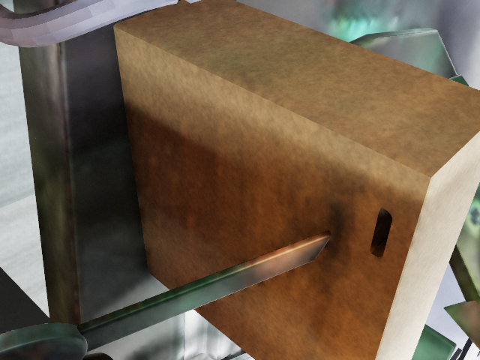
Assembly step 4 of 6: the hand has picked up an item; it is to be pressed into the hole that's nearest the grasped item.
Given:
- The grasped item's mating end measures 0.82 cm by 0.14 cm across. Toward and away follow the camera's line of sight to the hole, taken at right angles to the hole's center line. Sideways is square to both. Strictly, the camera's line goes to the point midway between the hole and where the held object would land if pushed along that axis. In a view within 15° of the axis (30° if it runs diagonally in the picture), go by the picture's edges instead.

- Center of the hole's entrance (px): x=381, y=234
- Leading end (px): x=323, y=244
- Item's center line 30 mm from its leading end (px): x=130, y=323
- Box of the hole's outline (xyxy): [370, 208, 392, 257]
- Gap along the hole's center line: 0.0027 m
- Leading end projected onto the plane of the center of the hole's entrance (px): x=334, y=235

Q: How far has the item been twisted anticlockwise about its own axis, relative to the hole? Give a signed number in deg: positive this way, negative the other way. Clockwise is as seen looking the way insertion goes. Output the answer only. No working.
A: -19

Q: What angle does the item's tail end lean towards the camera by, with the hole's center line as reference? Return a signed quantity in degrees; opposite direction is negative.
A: -5

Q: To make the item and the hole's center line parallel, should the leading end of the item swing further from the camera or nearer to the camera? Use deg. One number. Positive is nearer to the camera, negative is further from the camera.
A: -5

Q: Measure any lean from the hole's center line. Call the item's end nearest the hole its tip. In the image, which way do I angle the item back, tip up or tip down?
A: Tip up

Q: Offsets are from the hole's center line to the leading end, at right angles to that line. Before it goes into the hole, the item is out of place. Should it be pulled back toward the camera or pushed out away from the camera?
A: Pulled back

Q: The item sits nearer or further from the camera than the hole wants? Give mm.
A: Further, 7.5 mm.
